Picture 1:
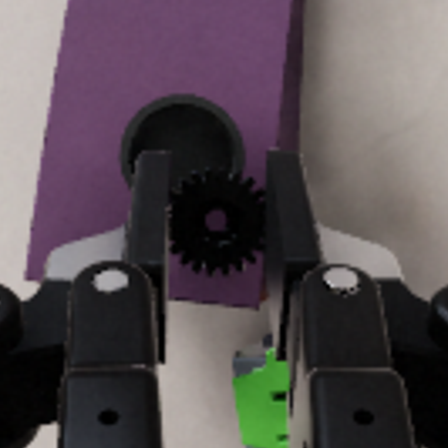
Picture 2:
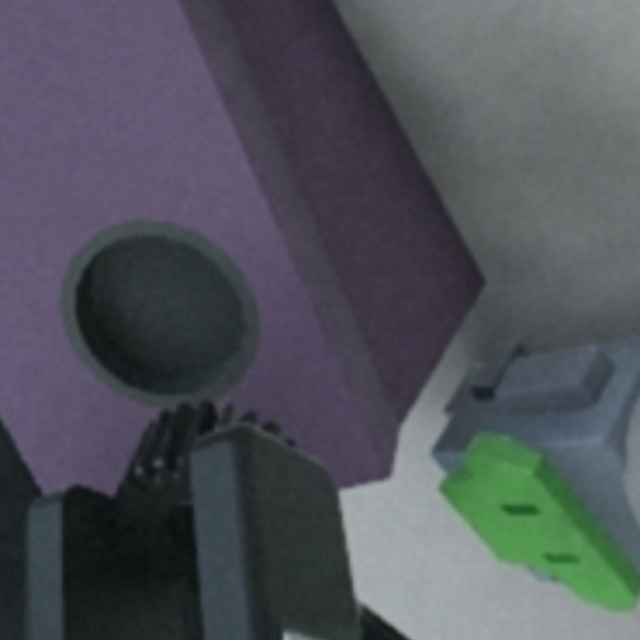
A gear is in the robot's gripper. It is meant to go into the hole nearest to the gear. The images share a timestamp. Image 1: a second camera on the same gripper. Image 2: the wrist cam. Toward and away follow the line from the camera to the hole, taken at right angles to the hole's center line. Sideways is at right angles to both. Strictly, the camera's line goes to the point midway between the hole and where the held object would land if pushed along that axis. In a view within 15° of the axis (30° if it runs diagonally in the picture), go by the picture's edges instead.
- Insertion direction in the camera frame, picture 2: [0.29, -0.44, 0.85]
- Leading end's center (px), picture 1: (215, 219)
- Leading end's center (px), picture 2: (221, 466)
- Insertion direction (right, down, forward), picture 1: [-0.16, 0.16, 0.97]
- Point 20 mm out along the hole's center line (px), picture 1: (186, 140)
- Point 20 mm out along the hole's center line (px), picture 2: (110, 387)
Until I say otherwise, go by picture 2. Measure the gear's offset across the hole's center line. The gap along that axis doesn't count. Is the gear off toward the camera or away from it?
away
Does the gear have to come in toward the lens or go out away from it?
in
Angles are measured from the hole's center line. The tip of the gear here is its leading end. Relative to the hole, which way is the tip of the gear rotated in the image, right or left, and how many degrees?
Left, 4 degrees
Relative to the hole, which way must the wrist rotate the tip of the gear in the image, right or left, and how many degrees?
Right, 4 degrees
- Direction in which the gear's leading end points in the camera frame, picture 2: [0.26, -0.55, 0.79]
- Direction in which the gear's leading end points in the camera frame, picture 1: [-0.12, 0.05, 0.99]
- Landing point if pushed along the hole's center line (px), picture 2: (252, 396)
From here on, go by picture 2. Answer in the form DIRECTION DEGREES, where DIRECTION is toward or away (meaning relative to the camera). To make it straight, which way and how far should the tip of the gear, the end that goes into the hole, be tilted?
away 6
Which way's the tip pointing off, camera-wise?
Toward the camera.
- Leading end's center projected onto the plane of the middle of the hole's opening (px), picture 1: (208, 225)
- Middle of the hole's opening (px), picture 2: (157, 318)
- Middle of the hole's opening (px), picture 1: (182, 155)
